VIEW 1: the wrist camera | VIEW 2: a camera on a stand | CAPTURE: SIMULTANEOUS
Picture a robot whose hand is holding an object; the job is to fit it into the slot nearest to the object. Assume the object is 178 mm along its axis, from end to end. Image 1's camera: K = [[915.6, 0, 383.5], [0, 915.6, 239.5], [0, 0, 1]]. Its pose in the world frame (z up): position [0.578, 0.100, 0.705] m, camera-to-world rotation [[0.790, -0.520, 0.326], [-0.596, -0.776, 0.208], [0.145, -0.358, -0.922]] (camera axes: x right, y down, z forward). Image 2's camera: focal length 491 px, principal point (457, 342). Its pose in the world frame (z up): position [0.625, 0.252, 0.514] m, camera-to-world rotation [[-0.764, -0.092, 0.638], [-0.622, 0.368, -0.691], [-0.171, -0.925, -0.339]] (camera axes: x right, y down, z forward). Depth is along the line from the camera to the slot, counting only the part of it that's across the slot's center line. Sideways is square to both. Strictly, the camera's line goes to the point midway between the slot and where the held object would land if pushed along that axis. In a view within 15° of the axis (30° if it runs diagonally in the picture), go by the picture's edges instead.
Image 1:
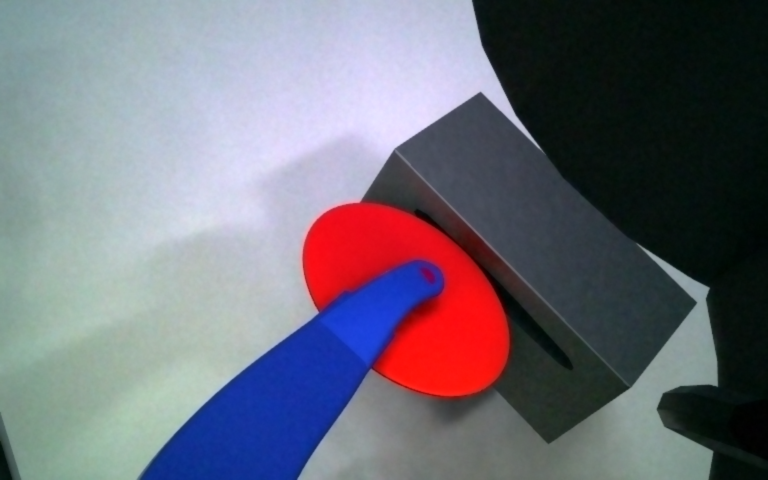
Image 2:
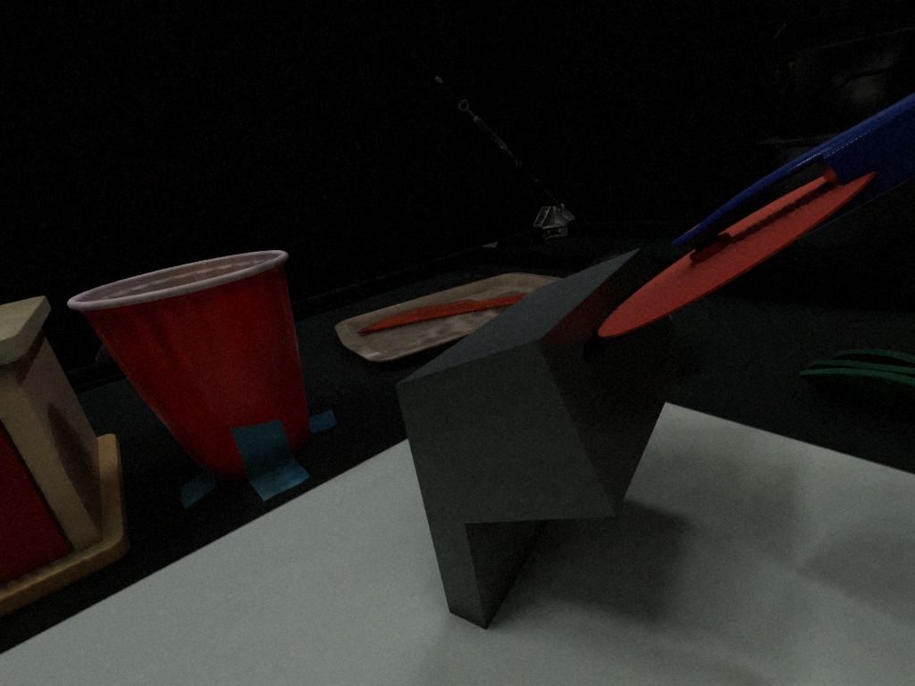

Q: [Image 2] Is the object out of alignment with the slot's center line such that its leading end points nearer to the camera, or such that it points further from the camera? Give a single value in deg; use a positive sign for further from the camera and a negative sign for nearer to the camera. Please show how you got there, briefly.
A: If it were straight, the object would be seen about 67° from end-on
It's seen about 76° from end-on
Its rear end leans 76 - 67 = 9° further from the camera, so its leading end points nearer to the camera
=> -9
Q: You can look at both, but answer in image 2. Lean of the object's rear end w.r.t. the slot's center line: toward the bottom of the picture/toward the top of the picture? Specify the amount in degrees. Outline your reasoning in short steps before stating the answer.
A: Leading end at (599, 329)
50 mm back along its center line: (811, 199)
If it were straight, that would be at (845, 254)
The difference has a component of 64.1 px toward the top of the picture
At about 5.14 px/mm, that's 64.1 / 5.14 = 12.5 mm
Its rear end leans asin(12.5 / 50) = 14° that way, so its leading end points toward the bottom of the picture
=> up, 14 deg
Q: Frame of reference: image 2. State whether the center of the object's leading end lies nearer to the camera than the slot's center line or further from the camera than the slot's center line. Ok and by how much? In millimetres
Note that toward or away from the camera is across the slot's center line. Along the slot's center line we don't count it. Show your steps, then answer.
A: Image 2: leading end at (599, 329), slot at (619, 316)
Image 1: leading end at (448, 237), slot at (492, 288)
Let g be the gap along the axis, d the offset away from image 2's camera, and s the offset downward in image 2
s ≈ 1.7 mm
In image 2 it looks -5.5 mm out along the axis: 0.94 g + 0.34 d = -5.5
In image 1 it looks -18.7 mm across the axis (down is positive): 0.98 d - 0.19 s = -18.7
Solving: g = 0.9 mm, d = -18.8 mm
=> nearer, 18.8 mm
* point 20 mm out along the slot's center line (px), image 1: (451, 325)
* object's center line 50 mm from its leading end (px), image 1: (380, 337)
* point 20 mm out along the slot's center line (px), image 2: (693, 293)
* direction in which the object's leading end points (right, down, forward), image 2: [-0.72, 0.51, 0.47]
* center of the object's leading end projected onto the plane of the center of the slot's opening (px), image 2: (595, 330)
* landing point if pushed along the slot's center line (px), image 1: (450, 236)
